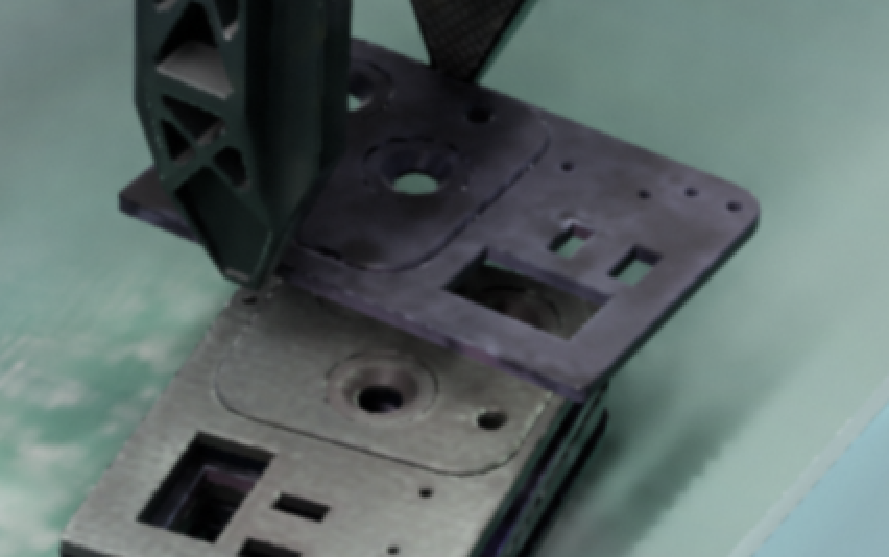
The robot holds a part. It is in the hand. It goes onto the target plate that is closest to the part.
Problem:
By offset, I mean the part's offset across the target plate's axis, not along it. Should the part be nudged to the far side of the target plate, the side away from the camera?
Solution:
No
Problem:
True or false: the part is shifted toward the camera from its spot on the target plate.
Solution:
False
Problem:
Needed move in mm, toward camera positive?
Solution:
14.8 mm
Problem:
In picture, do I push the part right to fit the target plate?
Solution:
No
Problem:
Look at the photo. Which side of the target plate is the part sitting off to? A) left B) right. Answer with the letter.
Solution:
B
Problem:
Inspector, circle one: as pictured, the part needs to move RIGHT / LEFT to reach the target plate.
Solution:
Left
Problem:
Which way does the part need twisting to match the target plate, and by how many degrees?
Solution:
Counterclockwise, 10°
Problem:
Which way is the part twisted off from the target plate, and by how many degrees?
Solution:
Clockwise, 10°
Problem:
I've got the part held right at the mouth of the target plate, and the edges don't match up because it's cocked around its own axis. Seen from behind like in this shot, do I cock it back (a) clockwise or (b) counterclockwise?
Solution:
b
